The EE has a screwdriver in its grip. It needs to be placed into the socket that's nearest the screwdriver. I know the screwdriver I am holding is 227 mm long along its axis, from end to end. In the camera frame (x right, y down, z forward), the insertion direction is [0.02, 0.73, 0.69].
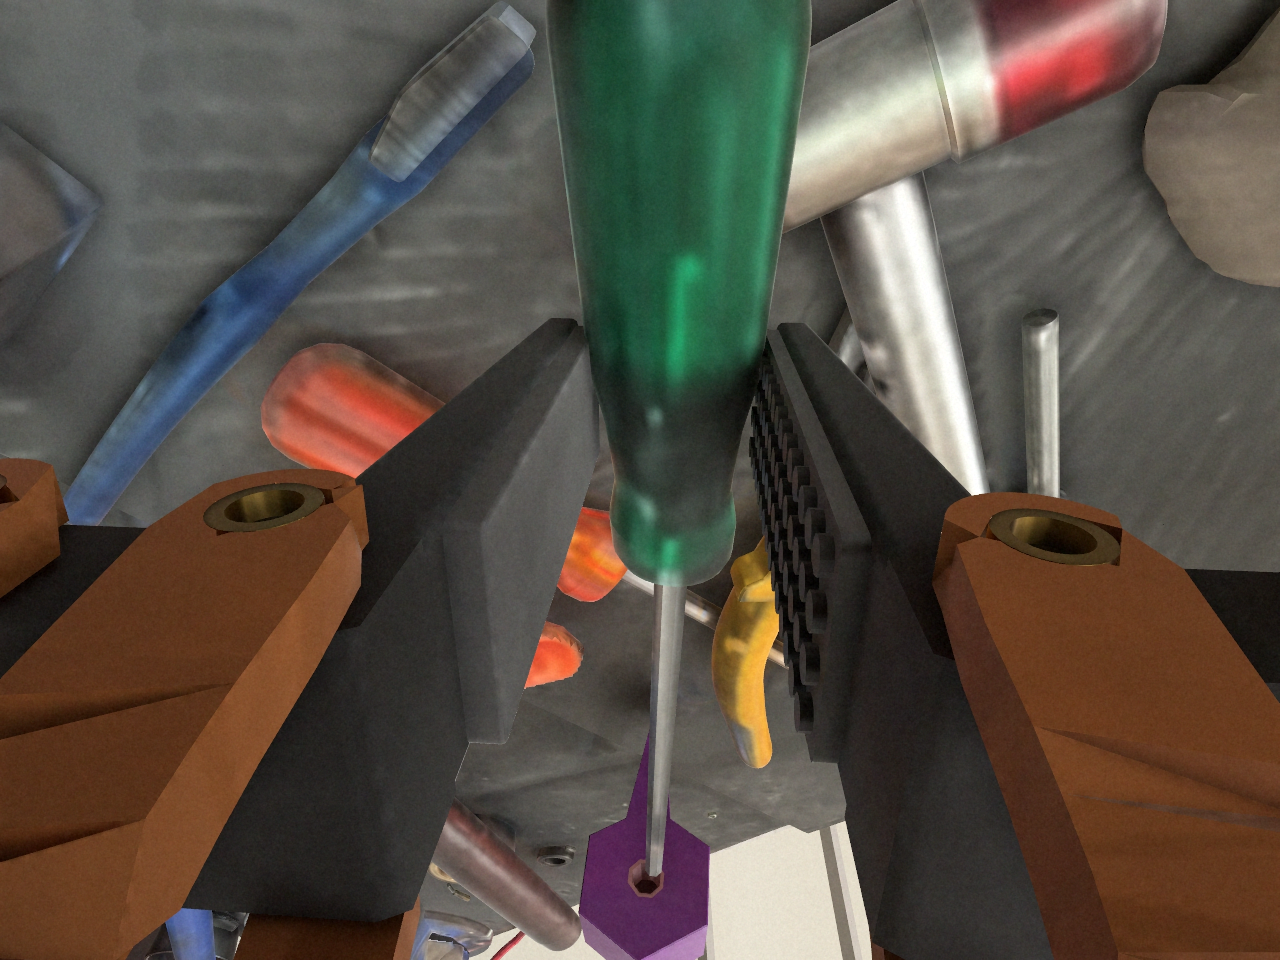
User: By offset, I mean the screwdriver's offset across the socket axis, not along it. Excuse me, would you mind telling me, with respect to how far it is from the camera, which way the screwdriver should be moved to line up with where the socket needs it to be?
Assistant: Farther from the camera

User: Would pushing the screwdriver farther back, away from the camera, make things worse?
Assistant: No

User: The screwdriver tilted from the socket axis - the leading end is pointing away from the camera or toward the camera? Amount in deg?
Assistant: toward, 3°

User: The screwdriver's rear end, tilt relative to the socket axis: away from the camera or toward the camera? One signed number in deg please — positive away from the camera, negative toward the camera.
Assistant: 3

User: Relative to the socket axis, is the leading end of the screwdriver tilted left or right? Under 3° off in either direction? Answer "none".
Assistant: none

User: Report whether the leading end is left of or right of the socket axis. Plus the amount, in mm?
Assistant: right, 2.5 mm

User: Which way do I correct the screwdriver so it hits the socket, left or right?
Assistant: left

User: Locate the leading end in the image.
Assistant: (653, 868)

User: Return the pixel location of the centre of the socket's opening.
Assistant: (645, 878)

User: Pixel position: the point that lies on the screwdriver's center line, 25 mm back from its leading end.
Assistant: (654, 830)

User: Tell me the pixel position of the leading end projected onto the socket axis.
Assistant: (645, 851)

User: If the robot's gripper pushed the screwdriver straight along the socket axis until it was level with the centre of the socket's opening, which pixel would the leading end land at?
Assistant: (654, 894)

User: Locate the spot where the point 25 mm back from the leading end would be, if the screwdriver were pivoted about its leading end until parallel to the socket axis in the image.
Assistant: (653, 835)

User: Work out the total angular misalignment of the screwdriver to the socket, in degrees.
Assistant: 3°
